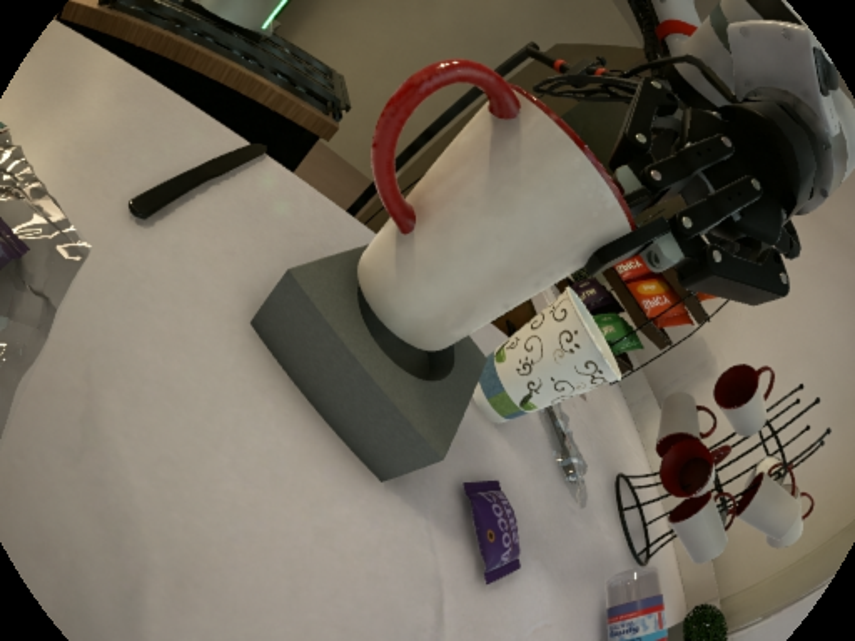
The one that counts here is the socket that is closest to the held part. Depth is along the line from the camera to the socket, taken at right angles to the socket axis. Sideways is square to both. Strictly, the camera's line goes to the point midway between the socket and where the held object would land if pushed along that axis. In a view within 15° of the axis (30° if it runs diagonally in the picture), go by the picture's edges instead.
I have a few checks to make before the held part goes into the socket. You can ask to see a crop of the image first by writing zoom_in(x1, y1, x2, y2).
zoom_in(260, 20, 630, 390)
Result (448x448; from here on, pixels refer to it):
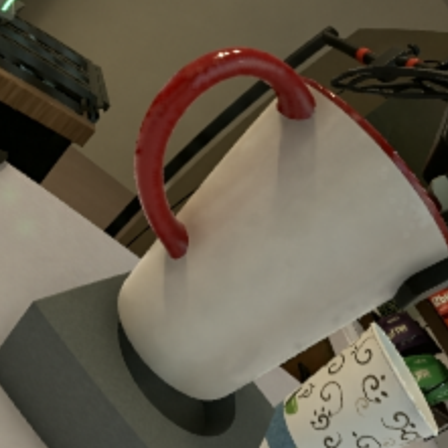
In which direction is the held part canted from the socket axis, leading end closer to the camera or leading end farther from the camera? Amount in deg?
0°
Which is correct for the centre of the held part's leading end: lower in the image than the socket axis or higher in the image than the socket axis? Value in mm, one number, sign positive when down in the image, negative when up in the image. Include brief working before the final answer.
Leading end at (178, 336), socket at (182, 364)
Gap along the axis ≈ 6.1 mm
Pushed straight in, it lands at (168, 344)
Its miss has a component of 24.3 px up in the image
Scale that way ≈ 2.25 px/mm
Offset = 24.3 / 2.25 = 10.8 mm
So: -10.8
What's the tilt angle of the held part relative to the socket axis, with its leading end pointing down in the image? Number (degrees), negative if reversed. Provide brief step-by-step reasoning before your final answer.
Leading end at (178, 336)
50 mm back along its center line: (262, 262)
If it were straight, that would be at (265, 266)
The difference has a component of 4.7 px up in the image
At about 2.56 px/mm, that's 4.7 / 2.56 = 1.8 mm
Its rear end leans asin(1.8 / 50) = 2° that way, so its leading end points down in the image
So: 2
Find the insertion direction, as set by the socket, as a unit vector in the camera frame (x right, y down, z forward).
[-0.71, 0.52, 0.47]
